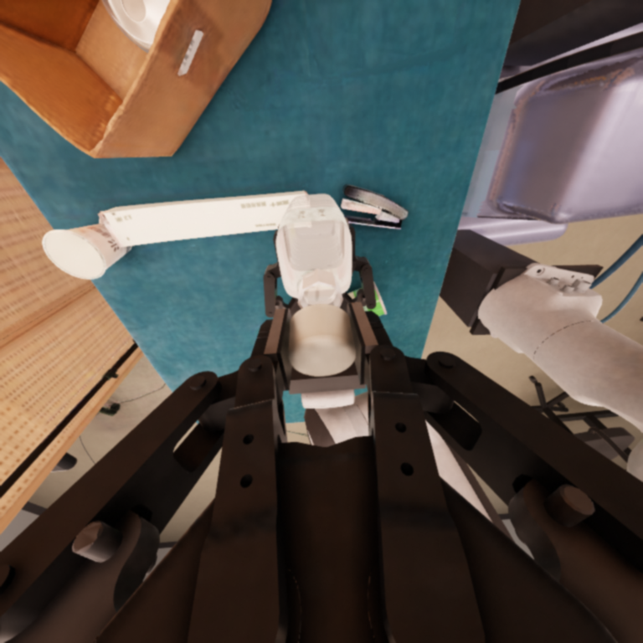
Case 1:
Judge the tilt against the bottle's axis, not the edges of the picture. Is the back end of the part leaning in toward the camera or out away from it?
away
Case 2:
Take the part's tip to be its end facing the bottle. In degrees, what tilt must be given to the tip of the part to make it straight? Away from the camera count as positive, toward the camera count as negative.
+10°
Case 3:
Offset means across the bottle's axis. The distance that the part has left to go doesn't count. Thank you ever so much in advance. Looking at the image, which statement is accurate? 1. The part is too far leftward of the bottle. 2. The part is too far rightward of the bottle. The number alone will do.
1
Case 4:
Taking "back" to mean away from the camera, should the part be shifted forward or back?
forward
